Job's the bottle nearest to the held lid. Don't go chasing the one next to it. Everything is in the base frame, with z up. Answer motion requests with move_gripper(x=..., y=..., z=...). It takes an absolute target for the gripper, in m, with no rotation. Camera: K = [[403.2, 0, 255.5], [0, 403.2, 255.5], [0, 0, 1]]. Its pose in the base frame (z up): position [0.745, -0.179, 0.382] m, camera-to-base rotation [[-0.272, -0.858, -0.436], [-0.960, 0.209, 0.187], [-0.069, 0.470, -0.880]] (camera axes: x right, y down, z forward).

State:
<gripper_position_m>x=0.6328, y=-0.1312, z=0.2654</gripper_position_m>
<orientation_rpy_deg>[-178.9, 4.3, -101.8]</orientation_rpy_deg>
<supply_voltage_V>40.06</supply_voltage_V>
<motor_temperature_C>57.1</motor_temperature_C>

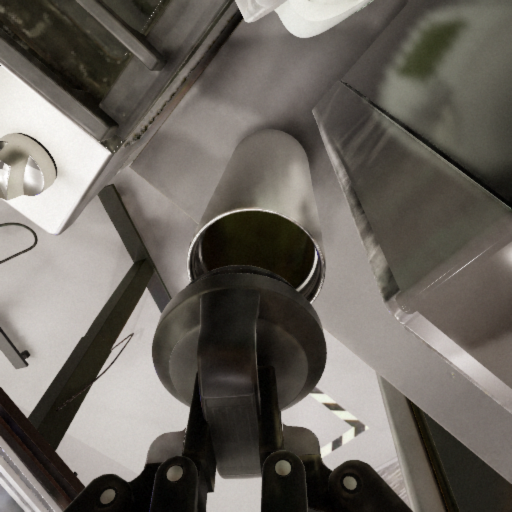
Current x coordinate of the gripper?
0.6328 m
